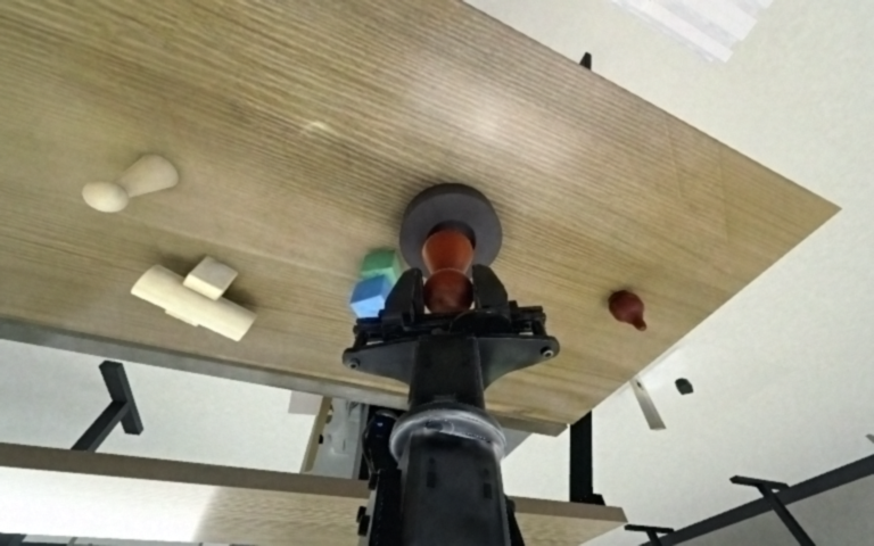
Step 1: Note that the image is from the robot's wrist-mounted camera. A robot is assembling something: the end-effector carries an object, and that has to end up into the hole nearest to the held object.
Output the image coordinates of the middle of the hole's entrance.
(451, 242)
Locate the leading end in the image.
(447, 253)
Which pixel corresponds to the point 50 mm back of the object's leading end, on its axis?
(448, 288)
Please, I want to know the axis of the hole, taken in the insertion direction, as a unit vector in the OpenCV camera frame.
[-0.04, -0.59, 0.81]
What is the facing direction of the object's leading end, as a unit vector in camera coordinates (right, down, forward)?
[0.02, -0.51, 0.86]
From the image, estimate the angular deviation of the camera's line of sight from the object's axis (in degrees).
27°
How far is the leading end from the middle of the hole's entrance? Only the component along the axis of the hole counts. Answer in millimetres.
21 mm
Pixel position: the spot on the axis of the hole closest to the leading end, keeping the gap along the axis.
(453, 255)
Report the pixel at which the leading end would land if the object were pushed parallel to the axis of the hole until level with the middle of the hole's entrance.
(446, 240)
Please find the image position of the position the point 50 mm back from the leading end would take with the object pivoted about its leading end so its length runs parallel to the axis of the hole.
(452, 294)
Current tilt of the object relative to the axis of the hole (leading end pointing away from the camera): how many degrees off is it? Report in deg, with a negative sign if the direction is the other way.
6
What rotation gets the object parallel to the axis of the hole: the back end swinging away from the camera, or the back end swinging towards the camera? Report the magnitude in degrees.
away, 6°
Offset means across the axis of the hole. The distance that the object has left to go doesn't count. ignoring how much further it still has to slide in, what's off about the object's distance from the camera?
it's too close
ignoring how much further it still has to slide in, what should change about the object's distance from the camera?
make it farther
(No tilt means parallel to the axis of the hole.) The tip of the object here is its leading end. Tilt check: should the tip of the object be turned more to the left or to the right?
left
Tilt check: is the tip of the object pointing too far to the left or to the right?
right
